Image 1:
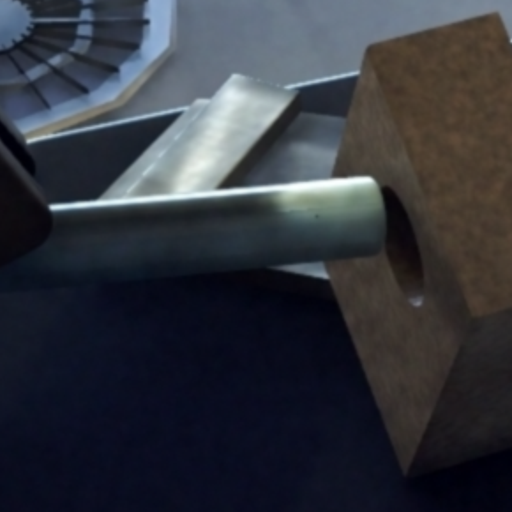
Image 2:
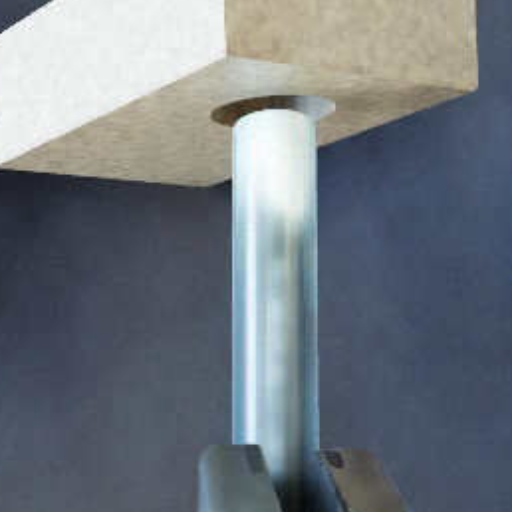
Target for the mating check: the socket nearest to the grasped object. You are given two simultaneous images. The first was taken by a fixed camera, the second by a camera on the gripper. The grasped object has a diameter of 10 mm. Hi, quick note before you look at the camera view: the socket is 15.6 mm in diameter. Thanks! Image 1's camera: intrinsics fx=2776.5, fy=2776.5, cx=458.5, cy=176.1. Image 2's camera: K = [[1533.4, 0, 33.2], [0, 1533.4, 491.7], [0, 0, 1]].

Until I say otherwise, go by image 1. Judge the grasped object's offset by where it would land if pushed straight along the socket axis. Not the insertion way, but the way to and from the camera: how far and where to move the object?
2.8 mm farther from the camera

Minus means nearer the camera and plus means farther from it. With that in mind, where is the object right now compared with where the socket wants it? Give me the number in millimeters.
-2.8 mm

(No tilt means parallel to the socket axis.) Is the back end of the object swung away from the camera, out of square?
No

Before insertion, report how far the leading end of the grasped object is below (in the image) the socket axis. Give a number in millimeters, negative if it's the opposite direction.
-4.5

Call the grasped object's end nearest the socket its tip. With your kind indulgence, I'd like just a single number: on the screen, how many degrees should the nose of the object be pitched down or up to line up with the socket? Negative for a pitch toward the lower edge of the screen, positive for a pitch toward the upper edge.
+10°

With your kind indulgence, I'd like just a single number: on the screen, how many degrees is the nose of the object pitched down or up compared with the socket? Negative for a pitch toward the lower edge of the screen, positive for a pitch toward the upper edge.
-10°

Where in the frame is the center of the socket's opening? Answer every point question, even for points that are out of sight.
(400, 245)

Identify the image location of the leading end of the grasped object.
(374, 216)

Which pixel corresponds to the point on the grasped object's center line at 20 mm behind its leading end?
(218, 230)

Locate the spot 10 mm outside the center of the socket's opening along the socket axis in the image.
(326, 267)

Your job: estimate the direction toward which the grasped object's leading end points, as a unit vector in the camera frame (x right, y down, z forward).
[0.94, -0.08, 0.34]

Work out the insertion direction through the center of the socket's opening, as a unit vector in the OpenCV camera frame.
[0.92, -0.26, 0.29]

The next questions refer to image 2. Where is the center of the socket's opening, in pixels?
(272, 112)

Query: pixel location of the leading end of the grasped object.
(274, 125)

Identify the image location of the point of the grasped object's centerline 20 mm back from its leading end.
(274, 281)

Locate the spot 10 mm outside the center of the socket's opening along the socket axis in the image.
(275, 191)

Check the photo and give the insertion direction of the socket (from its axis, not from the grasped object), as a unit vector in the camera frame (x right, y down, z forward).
[-0.04, -1.00, 0.02]

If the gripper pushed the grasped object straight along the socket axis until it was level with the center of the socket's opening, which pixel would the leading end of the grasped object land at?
(273, 100)

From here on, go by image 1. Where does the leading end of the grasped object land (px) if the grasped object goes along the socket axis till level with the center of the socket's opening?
(396, 209)

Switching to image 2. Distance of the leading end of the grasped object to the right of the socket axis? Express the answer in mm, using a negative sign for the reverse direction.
0.1
